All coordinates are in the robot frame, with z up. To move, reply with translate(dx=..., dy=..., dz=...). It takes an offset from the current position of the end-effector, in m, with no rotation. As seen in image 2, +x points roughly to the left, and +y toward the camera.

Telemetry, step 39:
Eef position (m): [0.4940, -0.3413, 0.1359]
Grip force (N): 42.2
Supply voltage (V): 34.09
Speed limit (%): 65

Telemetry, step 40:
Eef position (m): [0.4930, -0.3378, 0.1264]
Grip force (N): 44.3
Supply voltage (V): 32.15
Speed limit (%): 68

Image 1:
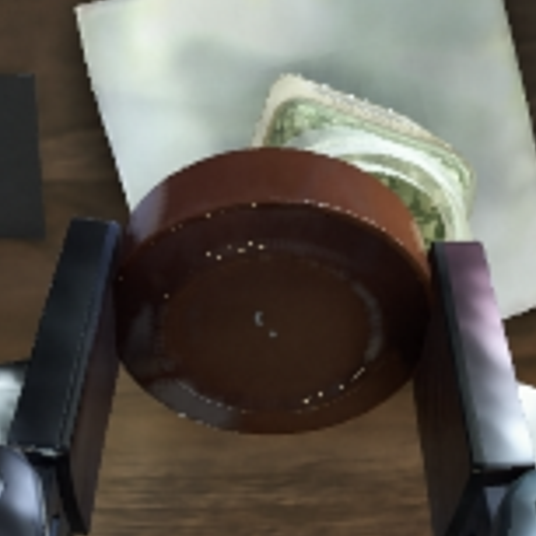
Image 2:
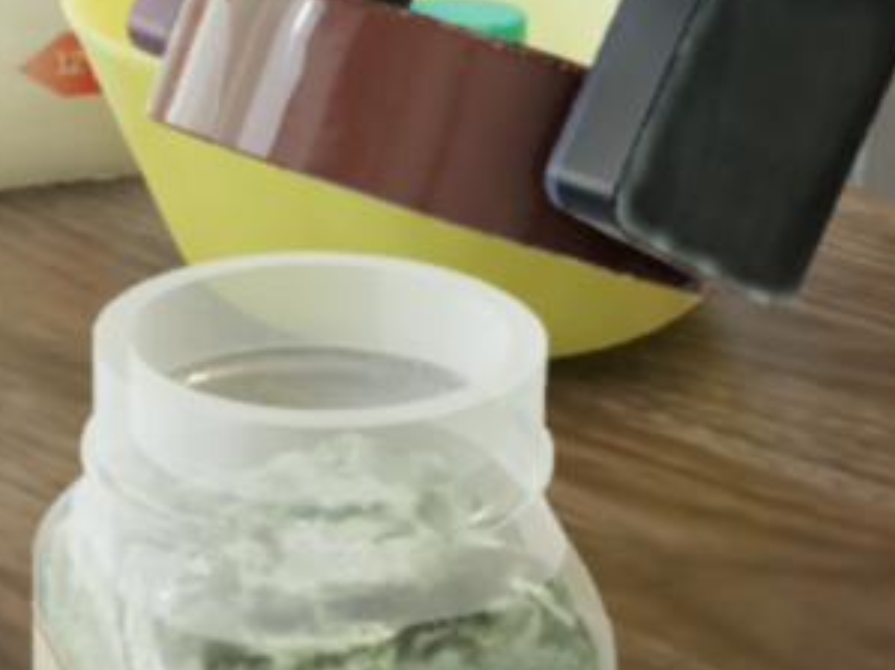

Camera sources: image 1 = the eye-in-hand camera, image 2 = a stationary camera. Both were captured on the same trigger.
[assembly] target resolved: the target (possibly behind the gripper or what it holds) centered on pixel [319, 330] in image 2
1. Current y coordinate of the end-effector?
-0.3378 m

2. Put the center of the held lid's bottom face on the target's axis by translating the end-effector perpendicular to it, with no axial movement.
translate(dx=0.0089, dy=-0.0123, dz=0.0000)

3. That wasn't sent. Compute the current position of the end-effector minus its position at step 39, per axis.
[-0.0010, 0.0035, -0.0095]
